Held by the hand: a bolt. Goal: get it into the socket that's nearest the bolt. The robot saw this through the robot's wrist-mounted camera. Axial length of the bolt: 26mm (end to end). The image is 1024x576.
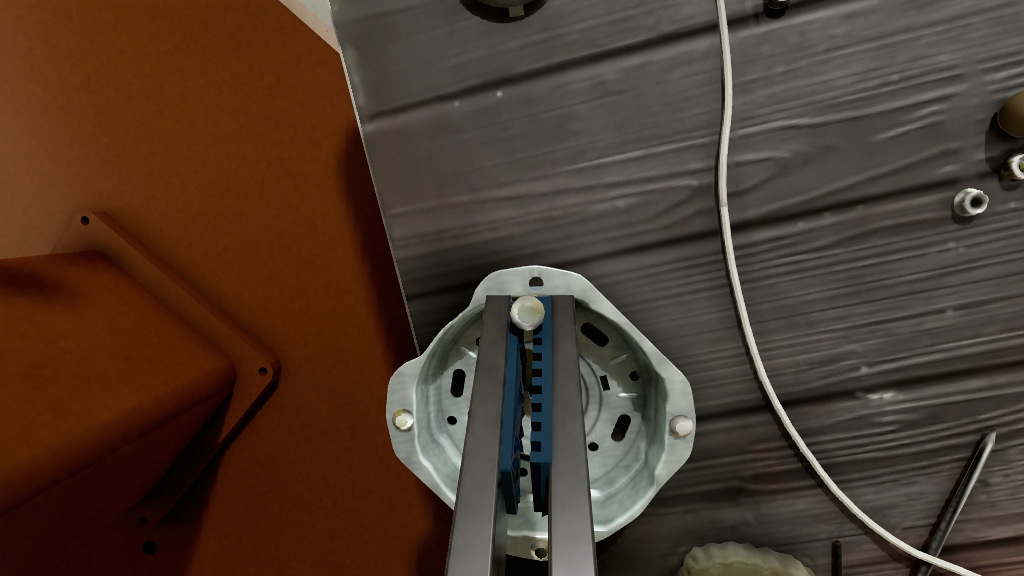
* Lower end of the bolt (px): [532, 301]
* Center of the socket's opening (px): [536, 283]

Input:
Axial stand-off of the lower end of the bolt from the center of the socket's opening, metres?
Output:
Can't tell exactly from nearly end-on: probably 0.0270 to 0.0440 m. A side view would settle it.
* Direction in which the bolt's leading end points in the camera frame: [0.08, -0.07, 0.99]
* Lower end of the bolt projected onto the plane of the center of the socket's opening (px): [537, 284]

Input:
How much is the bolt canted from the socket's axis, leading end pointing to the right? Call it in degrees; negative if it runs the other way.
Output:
-1

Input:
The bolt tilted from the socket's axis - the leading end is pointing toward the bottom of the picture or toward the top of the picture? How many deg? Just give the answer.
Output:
5° down
